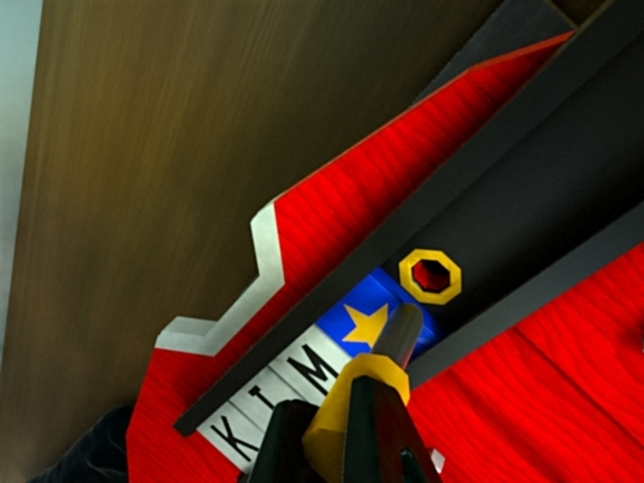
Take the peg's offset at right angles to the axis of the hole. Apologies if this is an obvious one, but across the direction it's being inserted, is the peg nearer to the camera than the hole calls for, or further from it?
further

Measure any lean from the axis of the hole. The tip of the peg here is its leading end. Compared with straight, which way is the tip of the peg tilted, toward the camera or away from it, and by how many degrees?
Away from the camera, 2°

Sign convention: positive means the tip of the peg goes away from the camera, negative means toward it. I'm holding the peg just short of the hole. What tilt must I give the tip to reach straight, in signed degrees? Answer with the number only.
-2

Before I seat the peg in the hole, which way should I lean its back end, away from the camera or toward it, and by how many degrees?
Away from the camera, by 2 degrees.
